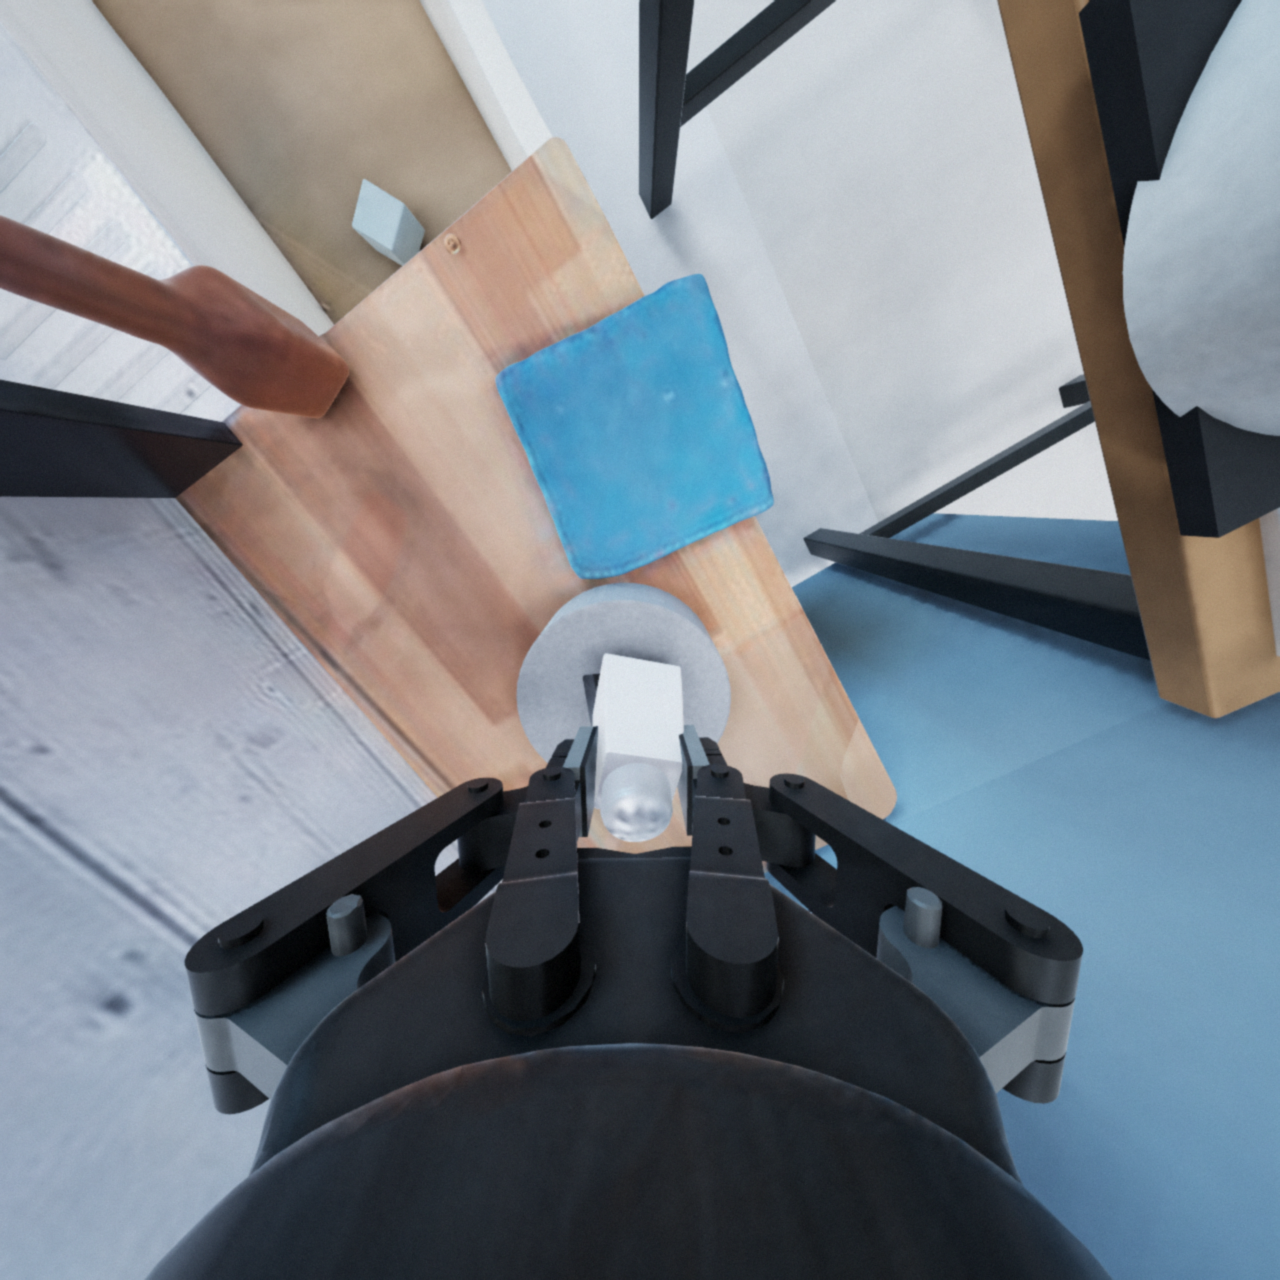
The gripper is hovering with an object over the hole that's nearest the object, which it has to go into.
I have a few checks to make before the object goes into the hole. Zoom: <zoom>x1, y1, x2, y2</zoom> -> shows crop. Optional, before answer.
<zoom>450, 550, 750, 850</zoom>
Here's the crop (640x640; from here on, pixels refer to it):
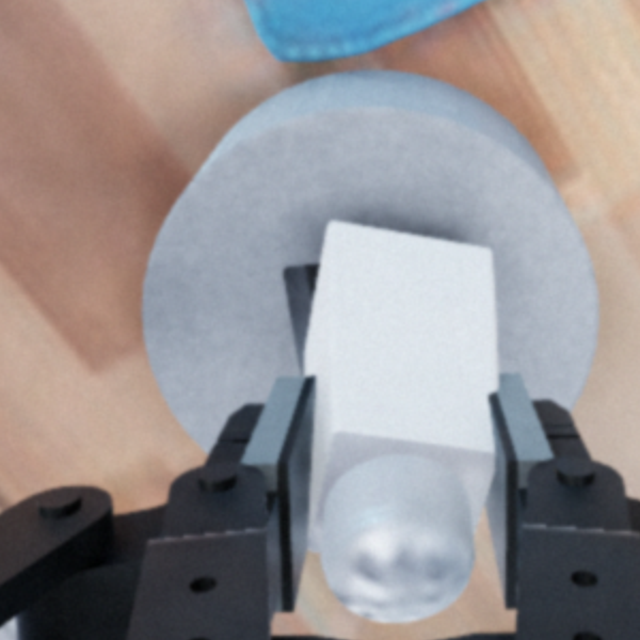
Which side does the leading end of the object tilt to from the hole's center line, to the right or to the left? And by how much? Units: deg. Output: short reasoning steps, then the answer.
Leading end at (395, 302)
50 mm back along its center line: (395, 471)
If it were straight, that would be at (393, 441)
The difference has a component of 3.1 px to the right
At about 6.26 px/mm, that's 3.1 / 6.26 = 0.5 mm
Its back end leans asin(0.5 / 50) = 1° that way, so its leading end points to the left
Final answer: left, 1 deg
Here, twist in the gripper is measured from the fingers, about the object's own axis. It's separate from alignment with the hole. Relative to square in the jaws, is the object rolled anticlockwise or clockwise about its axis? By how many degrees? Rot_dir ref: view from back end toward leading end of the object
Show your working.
Across its leading end, its midline runs from (315, 289) to (474, 315)
Square in the fingers, that would run from (314, 304) to (476, 301)
So it's rolled about 12° clockwise
Final answer: clockwise, 12 deg
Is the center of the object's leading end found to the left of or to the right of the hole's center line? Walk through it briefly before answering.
Leading end at (395, 302), hole at (370, 330)
Gap along the axis ≈ 10.0 mm
Pushed straight in, it lands at (395, 283)
Its miss has a component of 22.8 px to the right
Scale that way ≈ 4.44 px/mm
Offset = 22.8 / 4.44 = 5.1 mm
Final answer: right
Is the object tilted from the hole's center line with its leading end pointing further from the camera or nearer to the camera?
nearer
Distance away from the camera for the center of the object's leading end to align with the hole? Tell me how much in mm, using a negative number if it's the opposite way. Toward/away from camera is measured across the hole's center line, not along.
12.0
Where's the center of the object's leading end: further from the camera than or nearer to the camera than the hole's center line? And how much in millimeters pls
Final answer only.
nearer, 12.0 mm
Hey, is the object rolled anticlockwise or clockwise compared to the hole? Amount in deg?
clockwise, 18 deg
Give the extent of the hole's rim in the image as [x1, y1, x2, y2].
[281, 250, 455, 405]
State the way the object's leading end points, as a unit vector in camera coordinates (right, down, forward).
[-0.01, -0.43, 0.90]
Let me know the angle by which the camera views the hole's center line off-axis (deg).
28 deg
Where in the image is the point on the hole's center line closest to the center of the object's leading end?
(369, 352)
